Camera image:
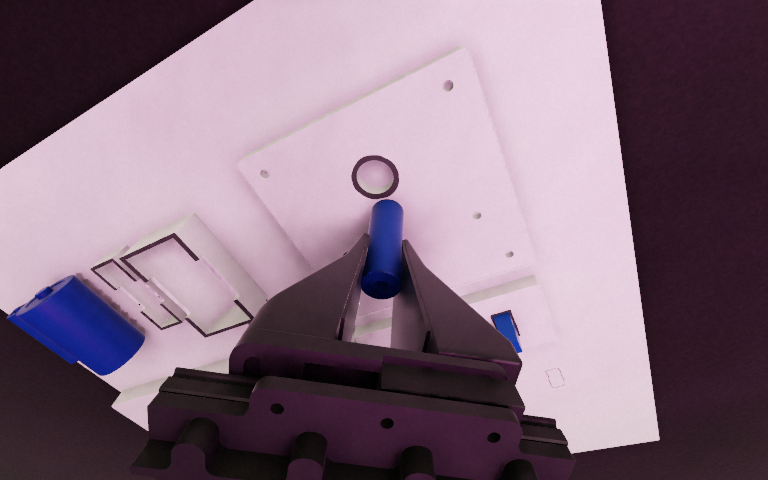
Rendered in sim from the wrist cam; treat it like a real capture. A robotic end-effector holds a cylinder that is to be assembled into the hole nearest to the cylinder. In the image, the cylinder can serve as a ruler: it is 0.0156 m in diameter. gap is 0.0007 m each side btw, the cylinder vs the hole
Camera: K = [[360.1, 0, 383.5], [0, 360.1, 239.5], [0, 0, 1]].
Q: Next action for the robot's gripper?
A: Swing the cylinder's tail end 4° toward the camera, pivoting on its leading end. Move the cylinder 0.81 cm left and 1.62 cm toward the camera. Then guide it straight in.
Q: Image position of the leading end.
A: [387, 212]
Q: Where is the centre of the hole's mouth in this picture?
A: [374, 177]
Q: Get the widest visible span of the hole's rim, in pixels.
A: 37 px
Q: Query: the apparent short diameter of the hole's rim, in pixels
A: 34 px
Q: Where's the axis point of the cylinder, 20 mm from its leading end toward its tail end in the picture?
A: [385, 238]
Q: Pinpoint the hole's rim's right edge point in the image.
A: [393, 180]
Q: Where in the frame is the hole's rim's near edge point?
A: [377, 160]
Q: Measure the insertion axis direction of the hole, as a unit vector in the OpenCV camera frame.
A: [0.06, -0.56, 0.82]
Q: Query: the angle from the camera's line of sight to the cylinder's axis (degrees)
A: 34°
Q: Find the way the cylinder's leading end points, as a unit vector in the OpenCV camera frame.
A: [0.06, -0.62, 0.78]
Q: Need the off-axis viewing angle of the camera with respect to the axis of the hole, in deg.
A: 25°
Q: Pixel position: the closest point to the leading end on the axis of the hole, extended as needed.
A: [374, 179]
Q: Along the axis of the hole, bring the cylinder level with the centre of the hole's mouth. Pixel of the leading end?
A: [387, 210]
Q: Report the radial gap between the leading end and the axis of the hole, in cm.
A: 1.81 cm
